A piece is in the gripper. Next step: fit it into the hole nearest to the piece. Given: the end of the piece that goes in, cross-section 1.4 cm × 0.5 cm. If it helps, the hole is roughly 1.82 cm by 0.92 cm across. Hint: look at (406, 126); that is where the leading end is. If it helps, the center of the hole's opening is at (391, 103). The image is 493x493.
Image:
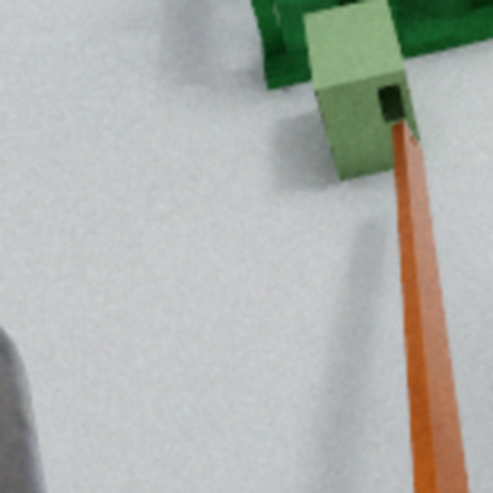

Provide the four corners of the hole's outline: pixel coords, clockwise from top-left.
(376, 88), (398, 83), (406, 117), (384, 123)
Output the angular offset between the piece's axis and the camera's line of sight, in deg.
18.6
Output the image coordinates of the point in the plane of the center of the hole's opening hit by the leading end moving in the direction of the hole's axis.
(398, 98)
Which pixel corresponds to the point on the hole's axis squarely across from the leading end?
(398, 132)
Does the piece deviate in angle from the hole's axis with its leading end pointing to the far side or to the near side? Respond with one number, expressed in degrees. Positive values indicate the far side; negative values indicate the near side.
21.2
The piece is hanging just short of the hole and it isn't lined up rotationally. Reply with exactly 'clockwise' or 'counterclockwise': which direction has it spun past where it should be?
counterclockwise
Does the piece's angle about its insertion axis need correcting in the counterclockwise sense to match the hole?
No.
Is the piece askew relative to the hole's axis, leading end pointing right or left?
right
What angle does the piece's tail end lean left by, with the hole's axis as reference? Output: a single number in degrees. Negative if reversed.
2.8
